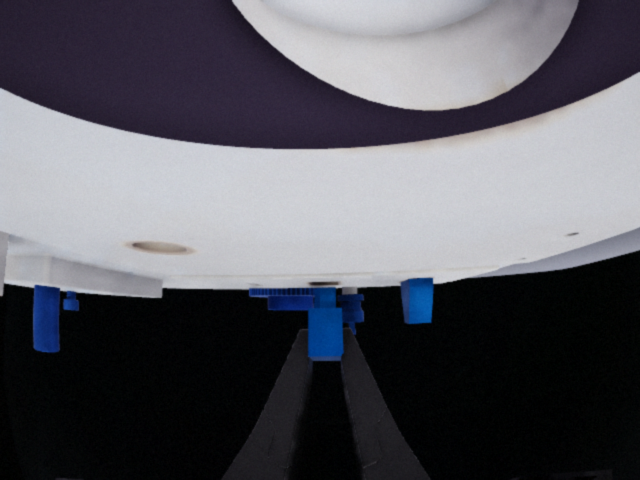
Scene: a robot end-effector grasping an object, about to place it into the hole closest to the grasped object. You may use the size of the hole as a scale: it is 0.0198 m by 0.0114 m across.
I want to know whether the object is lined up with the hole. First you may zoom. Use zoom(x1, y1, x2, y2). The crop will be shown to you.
zoom(270, 250, 390, 370)
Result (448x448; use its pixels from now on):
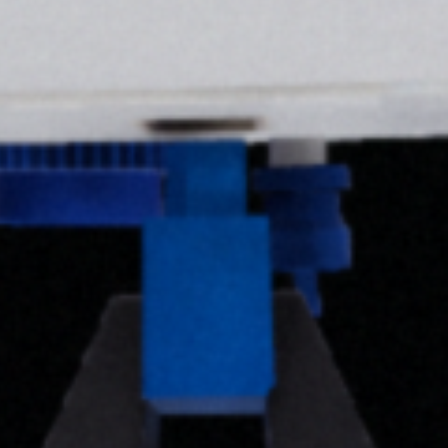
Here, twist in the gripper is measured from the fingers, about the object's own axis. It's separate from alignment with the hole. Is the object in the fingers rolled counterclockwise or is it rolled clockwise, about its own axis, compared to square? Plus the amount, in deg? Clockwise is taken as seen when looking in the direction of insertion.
clockwise, 3°
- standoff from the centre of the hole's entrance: 4.0 mm
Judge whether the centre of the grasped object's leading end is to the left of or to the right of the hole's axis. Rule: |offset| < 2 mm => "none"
none
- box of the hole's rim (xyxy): [141, 117, 255, 132]
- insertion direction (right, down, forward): [-0.02, -0.98, 0.21]
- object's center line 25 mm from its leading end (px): [208, 398]
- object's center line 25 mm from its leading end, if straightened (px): [209, 396]
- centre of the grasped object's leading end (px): [205, 163]
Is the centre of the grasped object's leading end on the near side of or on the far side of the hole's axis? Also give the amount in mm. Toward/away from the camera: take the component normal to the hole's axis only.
Can't tell exactly from this view: somewhere between 15.0 mm to the near side and 8.0 mm to the far side. A closer look or another angle would help.
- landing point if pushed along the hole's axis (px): [204, 126]
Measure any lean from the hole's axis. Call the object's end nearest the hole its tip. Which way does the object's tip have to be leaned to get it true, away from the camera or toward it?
Toward
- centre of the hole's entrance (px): [201, 126]
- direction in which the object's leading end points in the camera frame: [-0.01, -0.89, 0.45]
